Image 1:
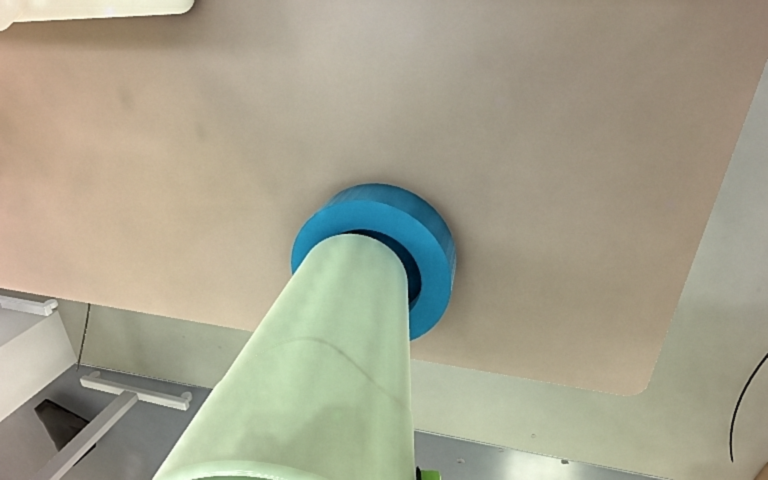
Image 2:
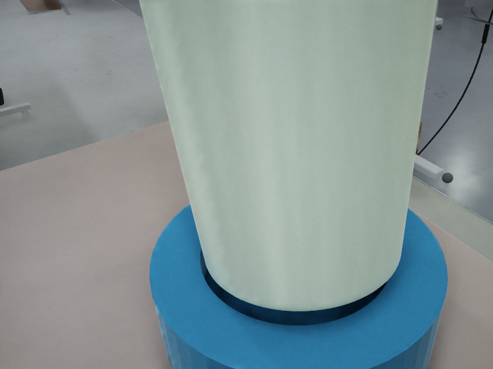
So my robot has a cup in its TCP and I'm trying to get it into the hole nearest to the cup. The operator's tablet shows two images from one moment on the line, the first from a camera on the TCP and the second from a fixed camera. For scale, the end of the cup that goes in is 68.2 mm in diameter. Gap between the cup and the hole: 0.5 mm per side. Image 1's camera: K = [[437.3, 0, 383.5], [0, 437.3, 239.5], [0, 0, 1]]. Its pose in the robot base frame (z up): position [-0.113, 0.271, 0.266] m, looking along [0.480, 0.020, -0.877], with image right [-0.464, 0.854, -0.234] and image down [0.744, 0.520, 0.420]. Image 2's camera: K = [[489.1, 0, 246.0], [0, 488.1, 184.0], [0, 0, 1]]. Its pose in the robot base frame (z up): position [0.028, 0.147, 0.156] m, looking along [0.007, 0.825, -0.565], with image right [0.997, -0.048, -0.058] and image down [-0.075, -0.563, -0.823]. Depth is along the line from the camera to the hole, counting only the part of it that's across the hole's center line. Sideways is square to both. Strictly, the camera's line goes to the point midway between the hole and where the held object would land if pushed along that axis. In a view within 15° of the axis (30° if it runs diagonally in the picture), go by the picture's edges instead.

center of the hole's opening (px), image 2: [294, 249]
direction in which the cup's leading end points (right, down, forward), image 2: [0.11, 0.89, 0.44]
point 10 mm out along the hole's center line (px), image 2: [294, 228]
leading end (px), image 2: [301, 249]
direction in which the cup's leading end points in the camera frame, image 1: [0.09, -0.46, 0.89]
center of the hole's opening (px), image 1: [367, 278]
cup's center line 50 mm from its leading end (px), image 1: [340, 330]
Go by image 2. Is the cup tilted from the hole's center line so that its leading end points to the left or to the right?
right
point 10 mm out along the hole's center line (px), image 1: [363, 286]
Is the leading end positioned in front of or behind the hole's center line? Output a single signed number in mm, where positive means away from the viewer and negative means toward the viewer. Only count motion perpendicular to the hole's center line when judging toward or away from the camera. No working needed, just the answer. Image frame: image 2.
-7
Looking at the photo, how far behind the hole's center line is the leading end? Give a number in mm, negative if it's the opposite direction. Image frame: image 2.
-7
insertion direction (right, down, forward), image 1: [0.23, -0.42, 0.88]
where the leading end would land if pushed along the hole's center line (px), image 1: [357, 274]
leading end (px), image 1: [354, 279]
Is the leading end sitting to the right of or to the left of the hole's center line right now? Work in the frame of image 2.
right
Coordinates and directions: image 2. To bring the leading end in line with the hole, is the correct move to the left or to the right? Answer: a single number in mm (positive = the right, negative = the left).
-3
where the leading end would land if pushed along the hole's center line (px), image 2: [301, 262]
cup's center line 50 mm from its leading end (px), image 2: [291, 112]
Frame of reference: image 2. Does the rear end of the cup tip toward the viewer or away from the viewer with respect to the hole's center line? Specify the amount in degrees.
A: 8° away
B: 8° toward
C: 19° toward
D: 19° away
A
